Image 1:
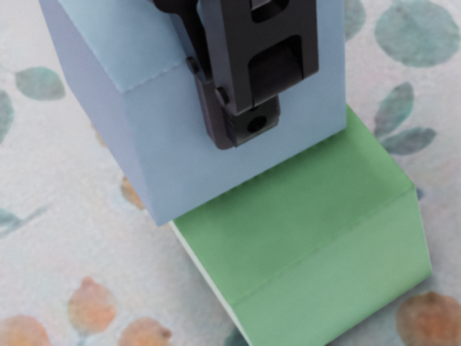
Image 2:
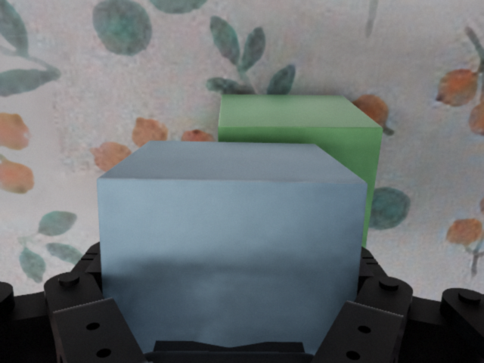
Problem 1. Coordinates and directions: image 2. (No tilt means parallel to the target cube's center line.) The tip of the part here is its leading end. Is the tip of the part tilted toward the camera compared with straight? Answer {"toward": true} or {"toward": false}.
{"toward": false}
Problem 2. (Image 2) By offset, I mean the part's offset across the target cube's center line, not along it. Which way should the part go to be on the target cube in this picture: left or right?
right
